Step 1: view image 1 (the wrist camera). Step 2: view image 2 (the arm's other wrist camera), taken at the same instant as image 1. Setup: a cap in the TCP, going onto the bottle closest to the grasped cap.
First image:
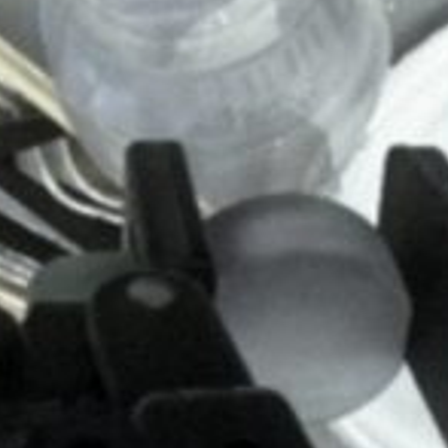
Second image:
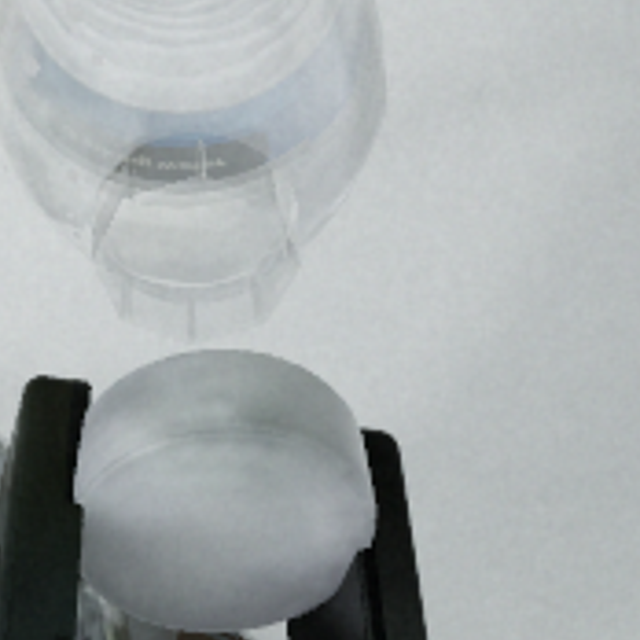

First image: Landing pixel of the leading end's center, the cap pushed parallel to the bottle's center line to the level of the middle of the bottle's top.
(245, 172)
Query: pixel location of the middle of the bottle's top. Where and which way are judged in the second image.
(198, 264)
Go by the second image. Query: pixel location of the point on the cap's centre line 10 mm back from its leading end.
(220, 527)
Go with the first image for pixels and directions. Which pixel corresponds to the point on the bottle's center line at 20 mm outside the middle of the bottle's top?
(283, 289)
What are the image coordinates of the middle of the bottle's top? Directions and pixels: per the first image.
(259, 204)
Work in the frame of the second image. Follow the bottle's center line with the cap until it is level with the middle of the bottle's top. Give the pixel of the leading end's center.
(207, 306)
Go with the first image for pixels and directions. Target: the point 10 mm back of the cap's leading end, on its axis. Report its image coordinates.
(290, 334)
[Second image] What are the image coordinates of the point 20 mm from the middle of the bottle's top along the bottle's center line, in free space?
(204, 376)
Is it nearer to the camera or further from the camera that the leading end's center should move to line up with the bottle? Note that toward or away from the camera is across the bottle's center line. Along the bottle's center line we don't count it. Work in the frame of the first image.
further
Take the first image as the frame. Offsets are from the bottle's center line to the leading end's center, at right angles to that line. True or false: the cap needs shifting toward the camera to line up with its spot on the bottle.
False
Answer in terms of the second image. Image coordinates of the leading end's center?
(216, 456)
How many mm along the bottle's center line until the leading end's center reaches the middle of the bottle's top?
25.7 mm
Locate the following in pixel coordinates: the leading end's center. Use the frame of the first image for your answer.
(276, 282)
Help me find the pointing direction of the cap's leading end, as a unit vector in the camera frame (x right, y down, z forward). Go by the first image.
[0.00, -0.51, 0.86]
